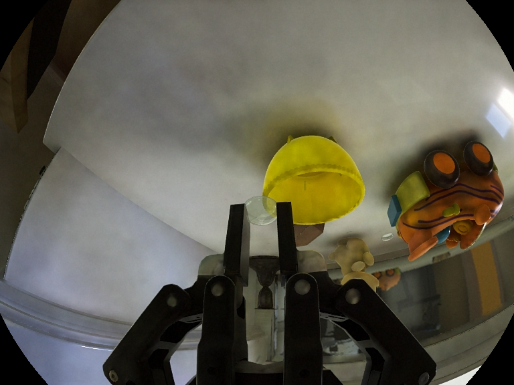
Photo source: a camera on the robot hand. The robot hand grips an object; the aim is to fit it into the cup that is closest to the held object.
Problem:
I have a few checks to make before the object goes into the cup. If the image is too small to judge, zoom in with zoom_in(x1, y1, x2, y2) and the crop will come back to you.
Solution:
zoom_in(120, 70, 420, 370)
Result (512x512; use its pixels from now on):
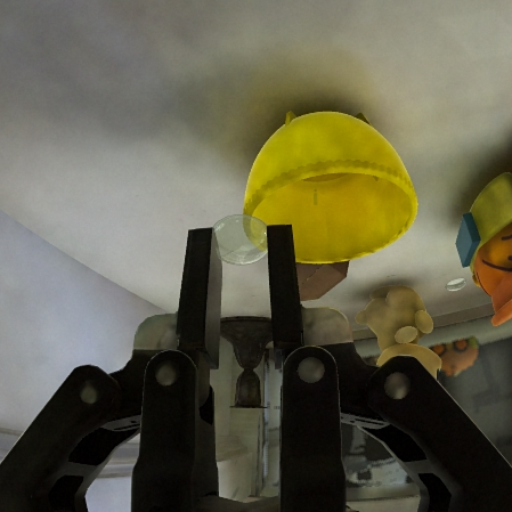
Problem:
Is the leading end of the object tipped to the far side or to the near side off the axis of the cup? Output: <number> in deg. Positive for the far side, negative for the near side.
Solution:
15.7
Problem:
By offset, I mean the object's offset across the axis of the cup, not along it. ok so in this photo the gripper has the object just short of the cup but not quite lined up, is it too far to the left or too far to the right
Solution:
too far to the left
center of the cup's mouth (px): (332, 226)
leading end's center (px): (240, 235)
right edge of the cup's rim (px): (408, 222)
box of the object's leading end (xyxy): [209, 211, 271, 255]
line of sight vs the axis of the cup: 59.7°
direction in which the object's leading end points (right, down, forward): [0.03, -0.64, 0.77]
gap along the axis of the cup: 3.7 mm
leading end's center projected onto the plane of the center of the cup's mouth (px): (241, 224)
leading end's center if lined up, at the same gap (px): (333, 236)
